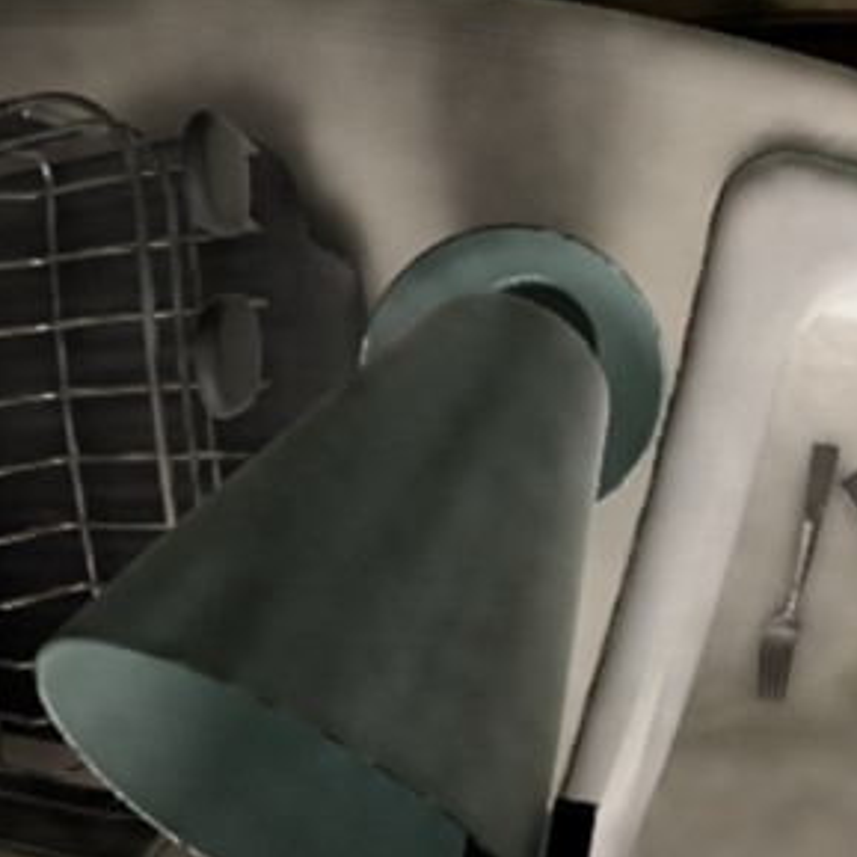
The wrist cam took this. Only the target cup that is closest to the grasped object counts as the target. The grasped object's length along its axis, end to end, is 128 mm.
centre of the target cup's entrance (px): (510, 381)
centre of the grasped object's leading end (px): (502, 385)
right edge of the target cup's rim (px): (662, 383)
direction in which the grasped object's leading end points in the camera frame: [0.34, -0.56, 0.75]
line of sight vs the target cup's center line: 8°
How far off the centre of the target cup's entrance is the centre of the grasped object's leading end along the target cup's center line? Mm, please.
Unclear when looking along the axis: roughly 2 to 27 mm. A side view would help.
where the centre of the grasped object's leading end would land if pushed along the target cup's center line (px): (508, 377)
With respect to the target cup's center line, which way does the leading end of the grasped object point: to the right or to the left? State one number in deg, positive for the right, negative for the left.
13
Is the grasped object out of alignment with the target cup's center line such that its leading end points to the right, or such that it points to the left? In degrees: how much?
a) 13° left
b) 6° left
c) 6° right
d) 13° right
d
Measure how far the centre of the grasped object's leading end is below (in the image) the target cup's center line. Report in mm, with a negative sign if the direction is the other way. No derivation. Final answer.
-1.0
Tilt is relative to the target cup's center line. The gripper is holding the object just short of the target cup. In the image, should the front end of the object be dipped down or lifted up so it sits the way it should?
down
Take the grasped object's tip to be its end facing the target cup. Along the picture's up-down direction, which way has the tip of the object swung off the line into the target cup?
Upward
